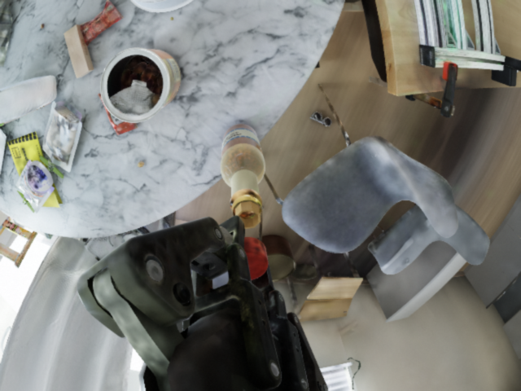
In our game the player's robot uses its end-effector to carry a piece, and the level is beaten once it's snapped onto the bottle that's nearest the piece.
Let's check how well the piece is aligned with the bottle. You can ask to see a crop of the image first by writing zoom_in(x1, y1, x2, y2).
zoom_in(190, 180, 290, 280)
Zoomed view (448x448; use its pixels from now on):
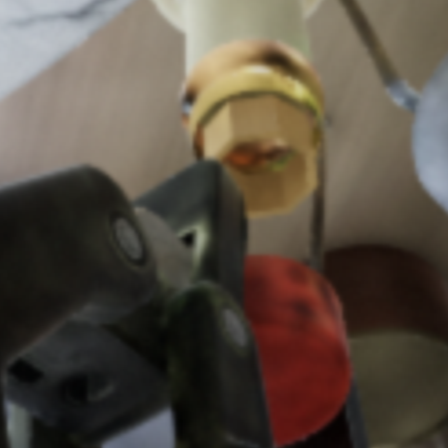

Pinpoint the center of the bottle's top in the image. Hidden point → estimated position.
(262, 176)

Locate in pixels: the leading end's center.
(255, 324)

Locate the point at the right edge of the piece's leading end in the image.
(342, 314)

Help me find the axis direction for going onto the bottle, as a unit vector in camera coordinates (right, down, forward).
[-0.12, -0.56, 0.82]

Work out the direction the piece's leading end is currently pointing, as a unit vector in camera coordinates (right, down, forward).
[-0.11, -0.42, 0.90]

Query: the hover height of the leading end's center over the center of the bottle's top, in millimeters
34.4

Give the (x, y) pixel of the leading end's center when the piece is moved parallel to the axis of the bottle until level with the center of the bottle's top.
(240, 169)

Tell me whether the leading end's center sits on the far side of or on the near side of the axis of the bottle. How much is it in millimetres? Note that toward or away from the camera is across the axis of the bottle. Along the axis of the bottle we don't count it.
2.1 mm to the near side

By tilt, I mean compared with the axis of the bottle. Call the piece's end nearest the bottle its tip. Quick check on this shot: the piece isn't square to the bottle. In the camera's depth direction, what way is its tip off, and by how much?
Away from the camera, 9.3°

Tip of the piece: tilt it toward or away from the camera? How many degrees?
Toward, 9.3°
